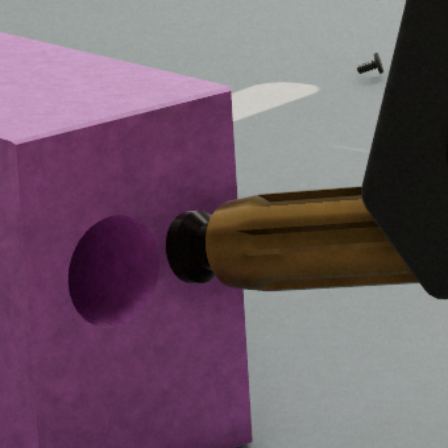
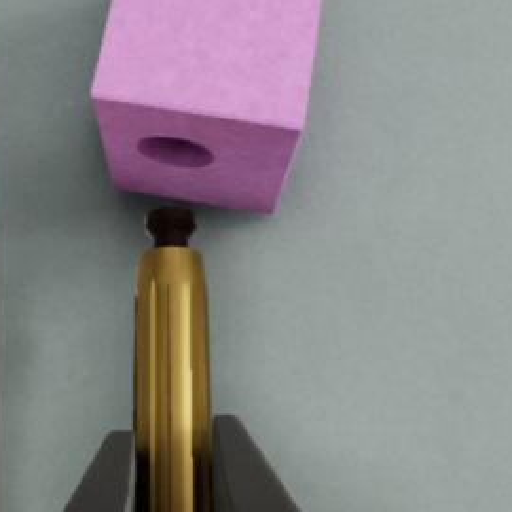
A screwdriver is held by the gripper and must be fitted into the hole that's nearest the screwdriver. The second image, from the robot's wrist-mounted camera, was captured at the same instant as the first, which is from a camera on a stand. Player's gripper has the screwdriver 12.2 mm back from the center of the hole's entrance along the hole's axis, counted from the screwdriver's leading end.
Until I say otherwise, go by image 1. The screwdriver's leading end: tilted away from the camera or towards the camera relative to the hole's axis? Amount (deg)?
towards, 5°
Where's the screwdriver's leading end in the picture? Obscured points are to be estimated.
(188, 247)
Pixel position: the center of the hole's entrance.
(114, 271)
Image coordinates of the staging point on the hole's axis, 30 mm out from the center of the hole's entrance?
(283, 322)
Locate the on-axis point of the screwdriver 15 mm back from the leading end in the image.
(290, 240)
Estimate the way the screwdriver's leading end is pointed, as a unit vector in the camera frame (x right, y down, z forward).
[-0.69, 0.04, 0.72]
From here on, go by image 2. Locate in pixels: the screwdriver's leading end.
(170, 217)
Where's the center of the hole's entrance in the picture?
(175, 152)
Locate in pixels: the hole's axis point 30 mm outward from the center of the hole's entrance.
(140, 338)
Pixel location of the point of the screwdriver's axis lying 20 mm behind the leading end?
(171, 346)
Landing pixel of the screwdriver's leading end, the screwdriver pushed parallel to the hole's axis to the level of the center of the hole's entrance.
(184, 143)
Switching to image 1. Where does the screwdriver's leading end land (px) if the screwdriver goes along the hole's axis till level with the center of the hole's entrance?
(121, 228)
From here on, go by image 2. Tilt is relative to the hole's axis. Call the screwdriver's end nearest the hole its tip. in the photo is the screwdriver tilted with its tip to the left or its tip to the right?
left
